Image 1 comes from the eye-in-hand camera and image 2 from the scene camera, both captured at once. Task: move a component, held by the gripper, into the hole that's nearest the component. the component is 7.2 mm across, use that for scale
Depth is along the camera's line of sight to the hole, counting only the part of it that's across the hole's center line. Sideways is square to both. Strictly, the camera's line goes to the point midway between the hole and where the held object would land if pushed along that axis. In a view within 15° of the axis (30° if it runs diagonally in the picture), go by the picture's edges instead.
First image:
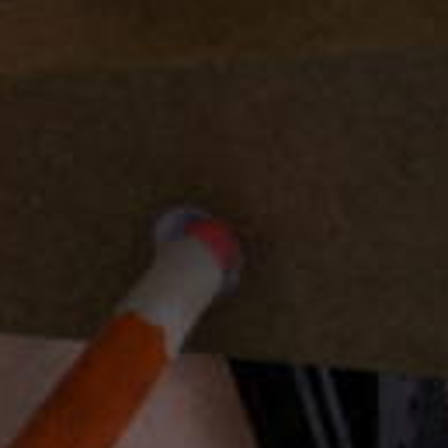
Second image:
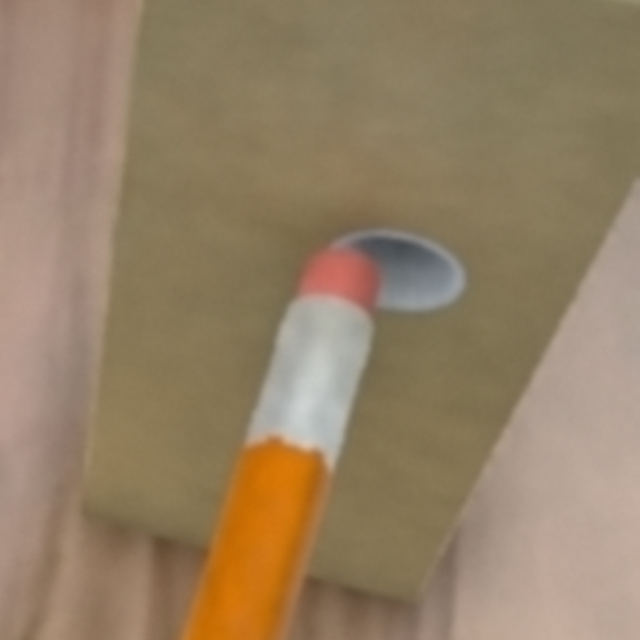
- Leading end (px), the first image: [211, 239]
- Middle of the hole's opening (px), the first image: [196, 251]
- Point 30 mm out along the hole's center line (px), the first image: [64, 431]
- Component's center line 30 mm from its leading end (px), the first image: [81, 420]
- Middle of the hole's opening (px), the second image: [393, 272]
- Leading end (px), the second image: [346, 266]
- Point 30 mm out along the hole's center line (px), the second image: [314, 586]
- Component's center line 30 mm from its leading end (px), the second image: [251, 581]
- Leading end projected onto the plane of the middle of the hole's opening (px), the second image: [355, 230]
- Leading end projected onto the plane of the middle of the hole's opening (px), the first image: [224, 222]
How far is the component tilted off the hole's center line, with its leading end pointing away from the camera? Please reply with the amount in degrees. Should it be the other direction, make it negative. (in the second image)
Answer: 2.1
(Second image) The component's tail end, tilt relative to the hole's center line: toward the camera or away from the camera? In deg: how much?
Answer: Toward, 2.1°
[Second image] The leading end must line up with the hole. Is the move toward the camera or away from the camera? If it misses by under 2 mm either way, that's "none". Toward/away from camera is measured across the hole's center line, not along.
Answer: Away
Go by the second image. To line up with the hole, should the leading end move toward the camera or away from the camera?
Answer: Away
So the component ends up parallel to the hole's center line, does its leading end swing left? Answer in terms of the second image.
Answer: Yes
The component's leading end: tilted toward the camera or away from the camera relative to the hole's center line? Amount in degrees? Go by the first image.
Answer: Away, 2.7°
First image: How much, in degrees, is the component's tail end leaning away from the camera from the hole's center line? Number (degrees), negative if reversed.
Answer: -2.7
